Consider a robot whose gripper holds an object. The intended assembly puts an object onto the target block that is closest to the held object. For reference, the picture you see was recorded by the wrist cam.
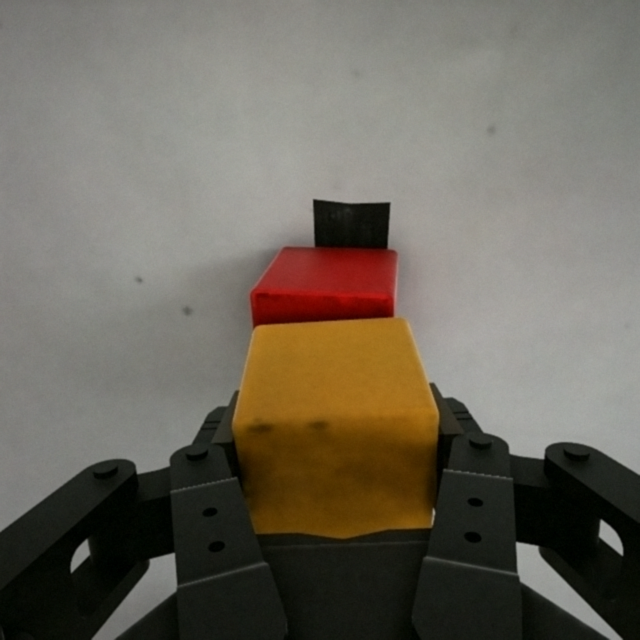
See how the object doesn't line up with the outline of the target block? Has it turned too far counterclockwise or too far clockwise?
counterclockwise
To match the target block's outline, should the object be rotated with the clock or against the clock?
with
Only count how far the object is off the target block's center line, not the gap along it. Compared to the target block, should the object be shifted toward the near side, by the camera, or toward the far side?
Toward the near side, 3.3 mm.
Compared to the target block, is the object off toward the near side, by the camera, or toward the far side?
Toward the far side, 3.3 mm.
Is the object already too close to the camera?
No
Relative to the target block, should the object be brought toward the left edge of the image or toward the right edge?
It should be brought toward the left edge.
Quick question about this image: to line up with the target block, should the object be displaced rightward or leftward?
It should be displaced leftward.
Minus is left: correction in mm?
-6.1 mm
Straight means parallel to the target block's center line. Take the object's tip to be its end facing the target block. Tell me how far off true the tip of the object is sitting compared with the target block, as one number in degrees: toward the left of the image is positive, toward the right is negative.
10°
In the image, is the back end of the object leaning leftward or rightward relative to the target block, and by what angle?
Rightward, 10°
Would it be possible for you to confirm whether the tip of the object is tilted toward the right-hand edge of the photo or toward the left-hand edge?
It is tilted toward the left-hand edge.
